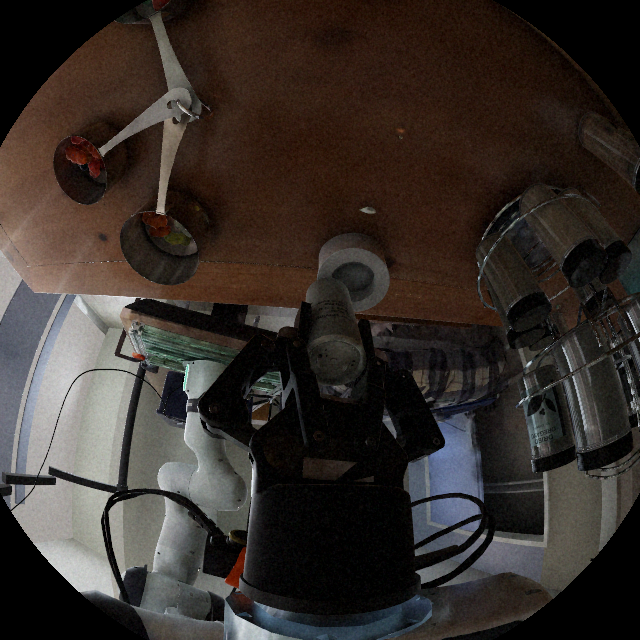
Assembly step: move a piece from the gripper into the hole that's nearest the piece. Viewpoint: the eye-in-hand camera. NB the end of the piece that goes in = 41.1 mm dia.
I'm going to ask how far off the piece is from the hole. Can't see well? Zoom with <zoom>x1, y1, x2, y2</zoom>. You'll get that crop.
<zoom>220, 240, 440, 460</zoom>
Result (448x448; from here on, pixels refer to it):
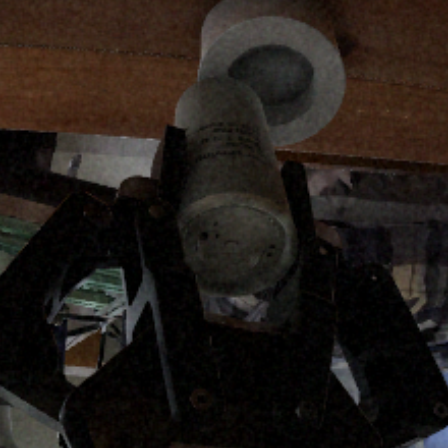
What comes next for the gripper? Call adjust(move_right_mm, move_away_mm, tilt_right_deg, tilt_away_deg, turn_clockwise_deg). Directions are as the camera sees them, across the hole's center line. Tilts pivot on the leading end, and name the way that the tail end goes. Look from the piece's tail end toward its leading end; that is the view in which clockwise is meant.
adjust(23.7, -14.1, -6, 7, 0)
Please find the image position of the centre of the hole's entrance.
[271, 86]
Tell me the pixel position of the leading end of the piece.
[219, 115]
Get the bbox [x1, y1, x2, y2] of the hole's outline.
[224, 44, 317, 125]
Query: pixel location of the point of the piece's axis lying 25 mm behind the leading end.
[221, 141]
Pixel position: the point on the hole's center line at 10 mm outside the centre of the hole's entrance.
[272, 97]
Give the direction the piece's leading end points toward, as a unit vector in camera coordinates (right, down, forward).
[-0.02, -0.52, 0.85]
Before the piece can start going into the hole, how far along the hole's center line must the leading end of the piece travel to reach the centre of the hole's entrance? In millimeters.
5 mm
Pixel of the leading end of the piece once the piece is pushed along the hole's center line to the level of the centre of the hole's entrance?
[219, 110]
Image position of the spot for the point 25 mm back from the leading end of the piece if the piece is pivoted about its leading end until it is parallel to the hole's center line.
[215, 147]
